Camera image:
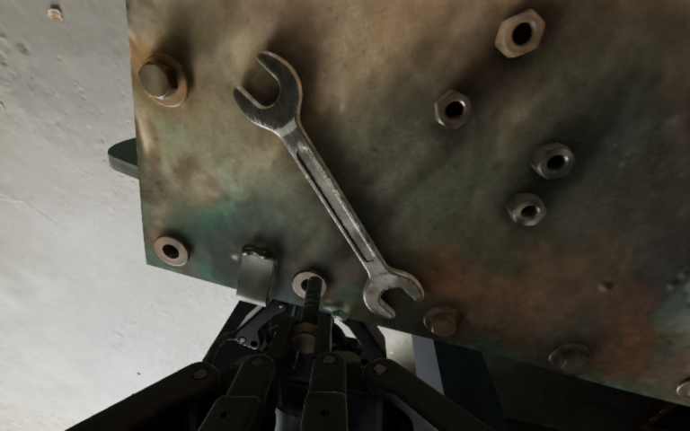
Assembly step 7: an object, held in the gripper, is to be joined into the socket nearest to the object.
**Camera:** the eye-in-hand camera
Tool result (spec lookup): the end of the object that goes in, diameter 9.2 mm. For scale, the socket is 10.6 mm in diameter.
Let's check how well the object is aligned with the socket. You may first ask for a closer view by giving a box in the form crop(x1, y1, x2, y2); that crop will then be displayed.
crop(260, 240, 360, 340)
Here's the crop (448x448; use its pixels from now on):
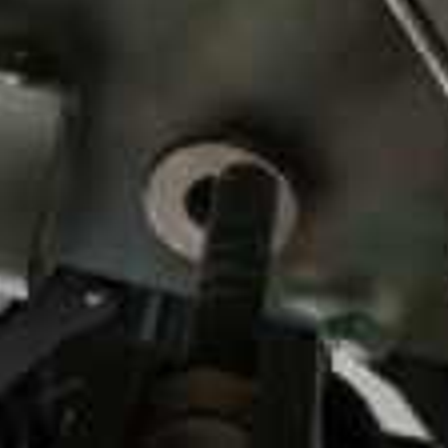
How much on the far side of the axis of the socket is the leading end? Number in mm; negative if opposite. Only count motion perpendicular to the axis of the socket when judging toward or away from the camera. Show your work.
Leading end at [248, 184], socket at [221, 206]
Gap along the axis ≈ 2.7 mm
Pushed straight in, it lands at [251, 172]
Its miss has a component of 41.3 px toward the camera
Scale that way ≈ 5.39 px/mm
Offset = 41.3 / 5.39 = 7.7 mm
=> -7.7
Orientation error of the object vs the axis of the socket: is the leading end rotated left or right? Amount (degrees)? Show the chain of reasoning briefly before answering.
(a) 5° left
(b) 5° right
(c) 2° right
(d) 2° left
Leading end at [248, 184]
30 mm back along its center line: [221, 347]
If it were straight, that would be at [198, 342]
The difference has a component of 23.2 px right
At about 8.26 px/mm, that's 23.2 / 8.26 = 2.8 mm
Its rear end leans asin(2.8 / 30) = 5° that way, so its leading end points left
=> a
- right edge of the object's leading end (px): [279, 191]
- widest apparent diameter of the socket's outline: 77 px
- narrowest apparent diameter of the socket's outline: 59 px
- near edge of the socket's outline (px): [231, 177]
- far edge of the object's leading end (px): [240, 208]
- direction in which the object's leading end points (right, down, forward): [0.02, -0.46, 0.89]
